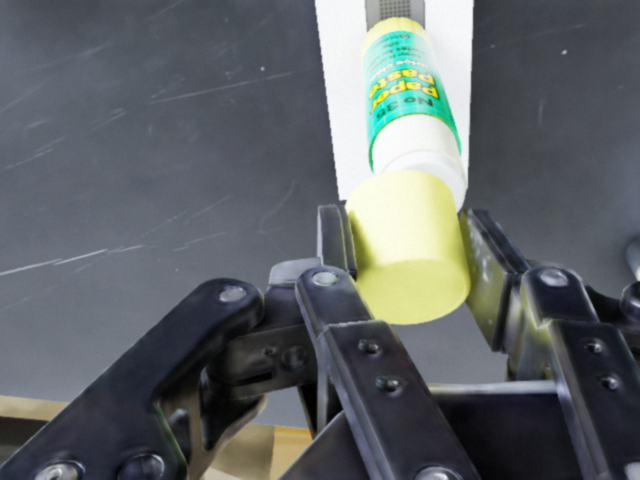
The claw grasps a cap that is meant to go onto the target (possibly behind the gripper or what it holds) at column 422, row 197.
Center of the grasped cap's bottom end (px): [399, 208]
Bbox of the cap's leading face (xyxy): [344, 169, 453, 243]
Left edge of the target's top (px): [380, 204]
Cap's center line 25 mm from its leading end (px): [409, 281]
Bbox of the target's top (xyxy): [380, 161, 466, 231]
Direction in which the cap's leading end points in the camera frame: [-0.02, -0.77, 0.64]
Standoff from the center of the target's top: 8.2 mm
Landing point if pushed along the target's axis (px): [396, 192]
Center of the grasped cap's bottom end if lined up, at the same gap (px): [425, 214]
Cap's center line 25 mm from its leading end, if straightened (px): [406, 267]

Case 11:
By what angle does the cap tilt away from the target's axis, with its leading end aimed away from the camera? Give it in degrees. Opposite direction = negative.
-12

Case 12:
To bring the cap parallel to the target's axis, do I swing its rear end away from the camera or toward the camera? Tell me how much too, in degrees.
Toward, 12 degrees

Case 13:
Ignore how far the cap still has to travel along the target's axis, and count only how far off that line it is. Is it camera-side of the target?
Yes.

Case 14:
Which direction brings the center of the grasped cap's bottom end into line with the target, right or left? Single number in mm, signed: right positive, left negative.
7.0

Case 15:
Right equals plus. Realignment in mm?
7.0 mm
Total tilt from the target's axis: 12 degrees
